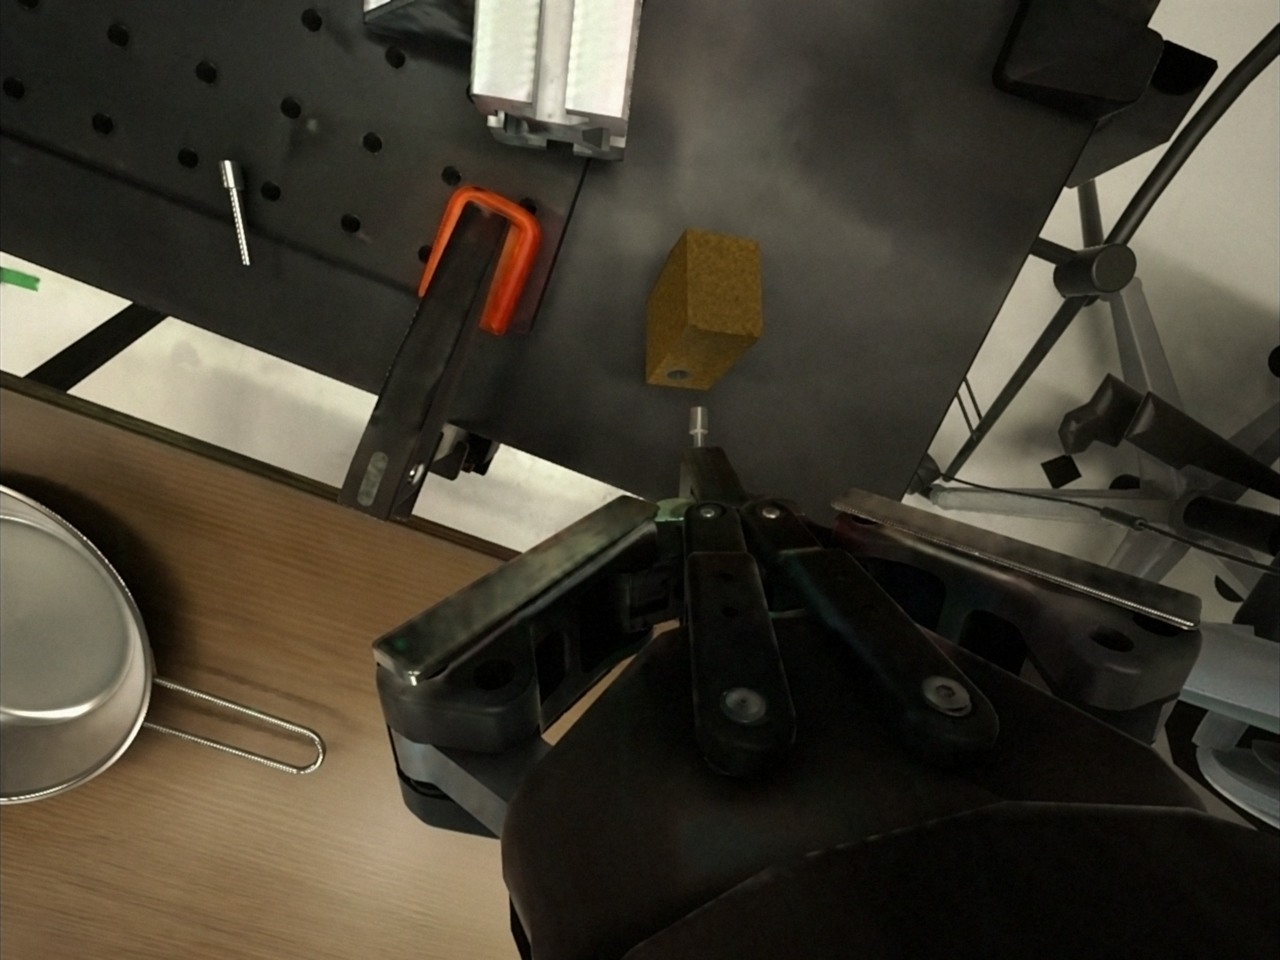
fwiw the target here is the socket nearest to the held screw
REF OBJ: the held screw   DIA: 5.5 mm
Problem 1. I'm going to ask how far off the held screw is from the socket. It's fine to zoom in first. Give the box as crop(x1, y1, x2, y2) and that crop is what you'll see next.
crop(630, 340, 750, 460)
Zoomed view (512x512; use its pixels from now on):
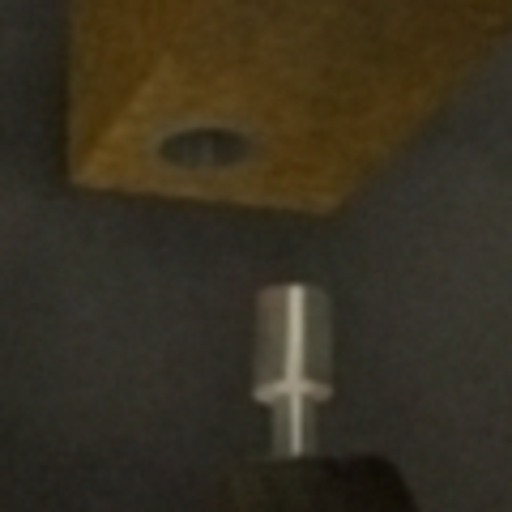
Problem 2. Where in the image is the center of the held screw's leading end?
x=291, y=296
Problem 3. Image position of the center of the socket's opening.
x=206, y=148
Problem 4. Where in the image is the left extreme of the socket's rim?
x=157, y=149
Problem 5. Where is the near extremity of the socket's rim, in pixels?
x=205, y=128
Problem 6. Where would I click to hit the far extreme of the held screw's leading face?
x=290, y=309
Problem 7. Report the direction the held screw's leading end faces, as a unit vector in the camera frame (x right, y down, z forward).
[0.00, -0.97, 0.22]
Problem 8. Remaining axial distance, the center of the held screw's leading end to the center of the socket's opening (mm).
12 mm
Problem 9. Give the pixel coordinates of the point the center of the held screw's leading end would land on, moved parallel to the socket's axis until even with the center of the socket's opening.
x=289, y=132
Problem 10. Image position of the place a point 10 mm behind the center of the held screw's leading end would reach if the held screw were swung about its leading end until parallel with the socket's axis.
x=292, y=430
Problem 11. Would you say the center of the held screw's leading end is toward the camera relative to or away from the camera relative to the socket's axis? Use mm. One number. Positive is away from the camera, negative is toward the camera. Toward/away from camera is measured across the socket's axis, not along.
-3
